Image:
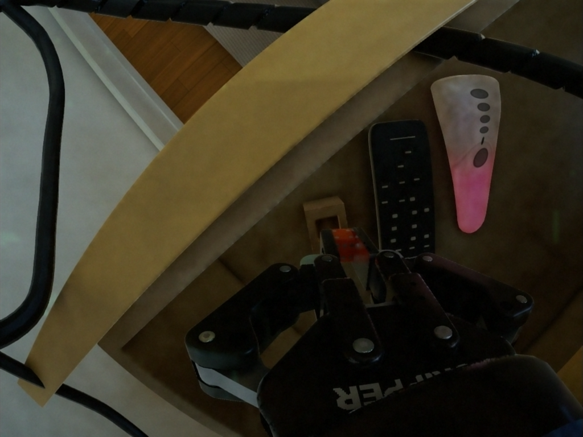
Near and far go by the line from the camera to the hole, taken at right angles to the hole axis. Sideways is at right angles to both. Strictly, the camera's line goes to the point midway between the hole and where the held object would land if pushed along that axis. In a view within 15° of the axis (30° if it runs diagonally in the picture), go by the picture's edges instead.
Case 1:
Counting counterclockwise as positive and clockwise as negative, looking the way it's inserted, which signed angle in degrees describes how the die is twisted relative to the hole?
-11°
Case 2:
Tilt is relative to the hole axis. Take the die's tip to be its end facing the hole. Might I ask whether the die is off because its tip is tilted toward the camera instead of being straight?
Yes
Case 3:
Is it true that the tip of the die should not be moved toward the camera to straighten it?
Yes
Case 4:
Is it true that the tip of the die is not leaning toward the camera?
No
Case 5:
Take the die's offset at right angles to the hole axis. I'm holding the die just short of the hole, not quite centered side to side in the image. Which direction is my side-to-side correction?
Leftward.
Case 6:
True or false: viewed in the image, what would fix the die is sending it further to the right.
False
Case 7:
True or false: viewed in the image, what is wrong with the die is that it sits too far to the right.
True
